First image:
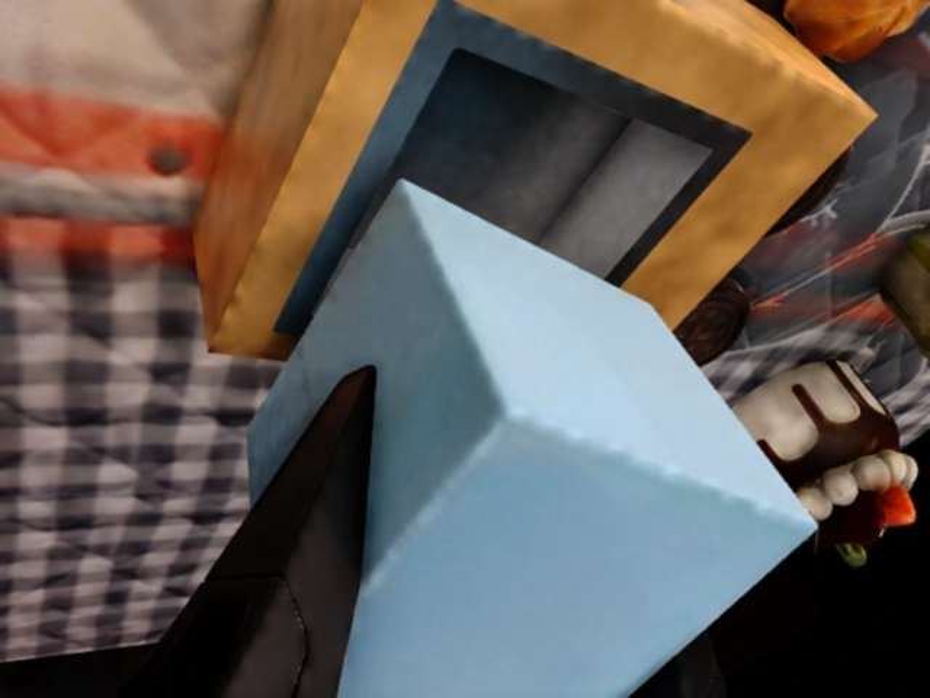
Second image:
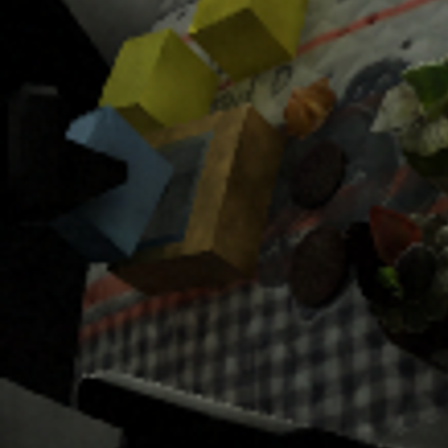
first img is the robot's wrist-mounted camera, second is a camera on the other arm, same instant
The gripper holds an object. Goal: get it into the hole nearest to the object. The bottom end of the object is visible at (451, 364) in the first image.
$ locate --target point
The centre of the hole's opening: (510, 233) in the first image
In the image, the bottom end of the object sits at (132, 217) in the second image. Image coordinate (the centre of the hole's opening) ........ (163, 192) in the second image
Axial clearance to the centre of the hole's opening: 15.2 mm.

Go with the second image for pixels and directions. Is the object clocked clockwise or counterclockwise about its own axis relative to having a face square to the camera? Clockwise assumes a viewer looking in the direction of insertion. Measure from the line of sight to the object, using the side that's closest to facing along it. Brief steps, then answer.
Across its leading end, its midline runs from (112, 262) to (153, 176)
Square to the camera, that would run from (106, 260) to (159, 176)
So it's rolled about 21° counterclockwise
=> Counterclockwise
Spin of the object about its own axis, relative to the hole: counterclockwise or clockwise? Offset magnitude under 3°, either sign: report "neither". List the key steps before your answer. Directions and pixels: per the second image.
Across its leading end, its midline runs from (112, 262) to (153, 176)
Matched to the hole, that would run from (114, 261) to (151, 177)
So it's rolled about 7° clockwise
=> Clockwise
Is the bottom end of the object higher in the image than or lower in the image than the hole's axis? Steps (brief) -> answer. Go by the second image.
Leading end at (132, 217), hole at (163, 192)
Gap along the axis ≈ 15.2 mm
Pushed straight in, it lands at (148, 229)
Its miss has a component of 39.0 px toward the bottom of the picture
Scale that way ≈ 1.62 px/mm
Offset = 39.0 / 1.62 = 24.1 mm
=> Lower
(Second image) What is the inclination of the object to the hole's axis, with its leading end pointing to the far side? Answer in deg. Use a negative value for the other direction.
-12
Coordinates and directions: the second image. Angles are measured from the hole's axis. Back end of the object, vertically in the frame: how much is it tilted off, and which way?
5°, up
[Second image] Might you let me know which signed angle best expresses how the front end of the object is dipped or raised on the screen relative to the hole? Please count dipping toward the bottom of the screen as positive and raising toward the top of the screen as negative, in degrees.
+5°
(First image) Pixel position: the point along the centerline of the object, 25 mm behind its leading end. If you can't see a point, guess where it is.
(483, 450)
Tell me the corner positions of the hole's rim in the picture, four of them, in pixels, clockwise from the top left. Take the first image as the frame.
(455, 44), (713, 149), (545, 352), (309, 315)
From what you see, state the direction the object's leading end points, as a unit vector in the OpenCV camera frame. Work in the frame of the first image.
[-0.25, -0.59, 0.77]
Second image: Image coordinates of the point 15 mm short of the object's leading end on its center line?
(116, 202)
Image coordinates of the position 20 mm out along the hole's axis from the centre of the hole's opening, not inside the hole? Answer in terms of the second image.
(143, 176)
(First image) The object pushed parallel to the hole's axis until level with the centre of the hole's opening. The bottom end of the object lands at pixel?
(431, 311)
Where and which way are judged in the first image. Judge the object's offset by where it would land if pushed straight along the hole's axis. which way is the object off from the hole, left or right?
left
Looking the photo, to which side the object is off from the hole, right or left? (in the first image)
Left
